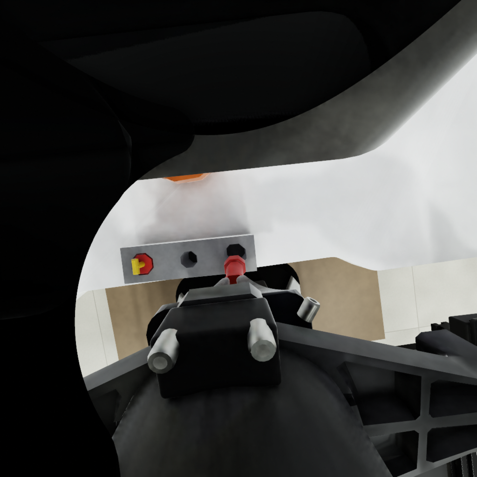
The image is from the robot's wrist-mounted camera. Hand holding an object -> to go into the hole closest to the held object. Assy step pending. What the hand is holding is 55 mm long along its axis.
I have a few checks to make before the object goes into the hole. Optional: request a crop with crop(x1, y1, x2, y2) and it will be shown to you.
crop(190, 220, 290, 320)
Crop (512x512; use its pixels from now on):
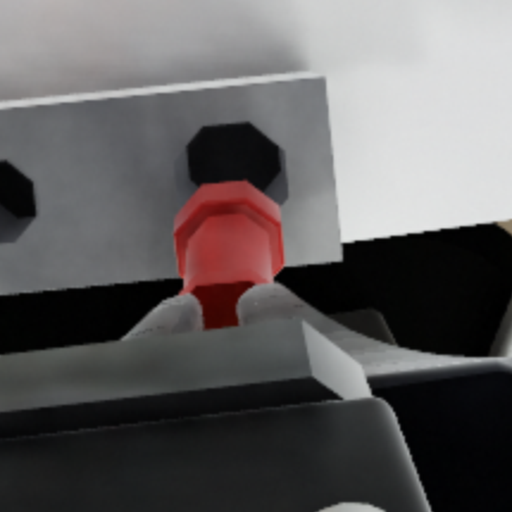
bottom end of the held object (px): [229, 228]
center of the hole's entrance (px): [231, 179]
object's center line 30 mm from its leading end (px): [230, 308]
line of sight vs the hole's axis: 8°
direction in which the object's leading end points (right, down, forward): [-0.02, -0.28, 0.96]
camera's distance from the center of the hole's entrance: 18.5 cm
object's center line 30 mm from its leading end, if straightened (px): [226, 264]
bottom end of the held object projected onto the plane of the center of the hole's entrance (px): [230, 220]
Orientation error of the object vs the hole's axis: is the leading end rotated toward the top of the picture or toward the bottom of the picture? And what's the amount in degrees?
up, 13°
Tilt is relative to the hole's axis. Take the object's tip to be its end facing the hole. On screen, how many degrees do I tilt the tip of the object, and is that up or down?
13°, down
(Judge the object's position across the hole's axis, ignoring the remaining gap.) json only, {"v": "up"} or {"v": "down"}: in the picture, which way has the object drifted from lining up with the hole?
{"v": "down"}
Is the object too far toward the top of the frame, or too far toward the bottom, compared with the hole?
Too far toward the bottom
